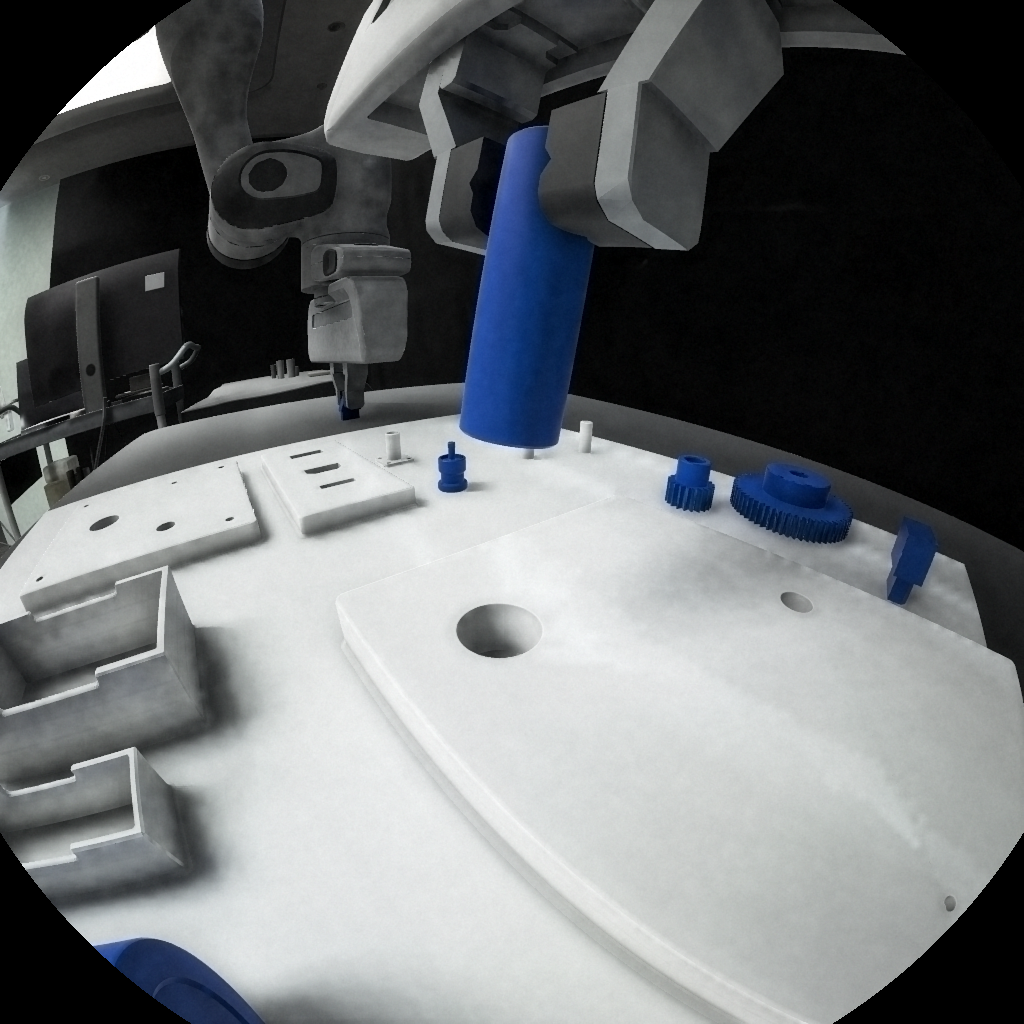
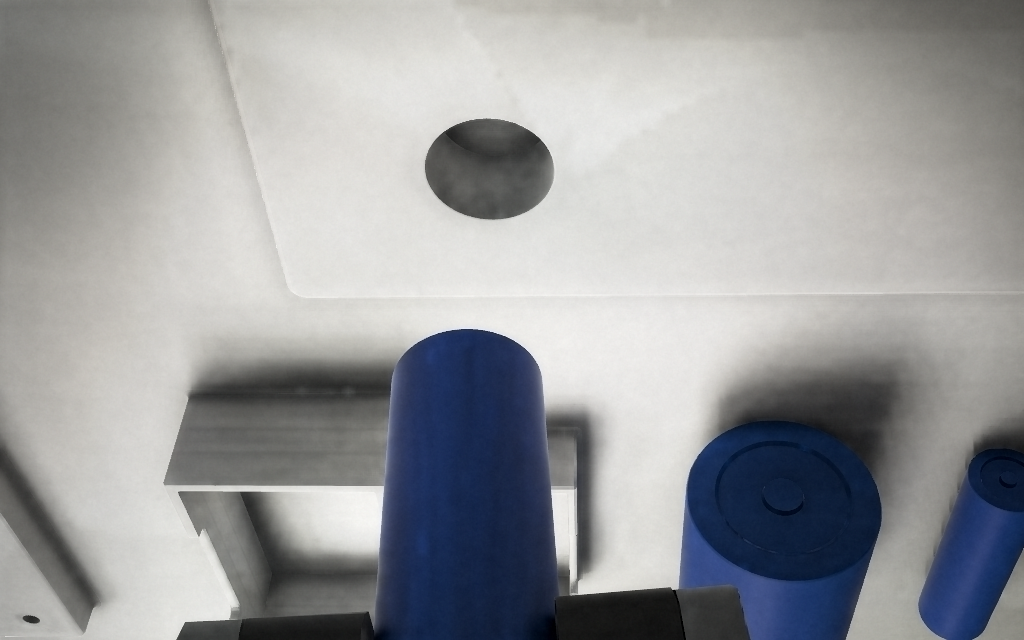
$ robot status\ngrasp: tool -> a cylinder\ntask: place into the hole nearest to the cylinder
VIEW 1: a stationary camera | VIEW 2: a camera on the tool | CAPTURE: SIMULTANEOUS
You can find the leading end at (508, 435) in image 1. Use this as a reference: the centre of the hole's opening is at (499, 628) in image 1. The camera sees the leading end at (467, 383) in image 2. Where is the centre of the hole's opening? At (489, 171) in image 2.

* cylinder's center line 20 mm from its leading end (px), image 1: (529, 312)
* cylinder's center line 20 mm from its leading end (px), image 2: (467, 529)
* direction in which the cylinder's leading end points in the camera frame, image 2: [-0.03, -0.64, 0.77]
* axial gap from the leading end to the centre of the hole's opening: 37.7 mm
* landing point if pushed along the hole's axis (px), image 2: (486, 159)
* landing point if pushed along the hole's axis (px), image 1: (506, 623)

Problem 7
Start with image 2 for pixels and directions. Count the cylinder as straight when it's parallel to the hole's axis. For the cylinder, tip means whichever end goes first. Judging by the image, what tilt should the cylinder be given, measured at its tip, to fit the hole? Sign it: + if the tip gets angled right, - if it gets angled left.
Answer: 3°

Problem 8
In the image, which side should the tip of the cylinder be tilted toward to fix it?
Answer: Right

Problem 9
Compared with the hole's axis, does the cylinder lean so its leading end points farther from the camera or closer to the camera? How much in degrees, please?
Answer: 8° farther

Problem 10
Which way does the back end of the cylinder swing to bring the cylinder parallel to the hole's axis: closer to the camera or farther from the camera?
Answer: farther

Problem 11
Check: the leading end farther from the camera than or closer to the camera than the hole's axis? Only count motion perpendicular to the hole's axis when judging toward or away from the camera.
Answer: closer
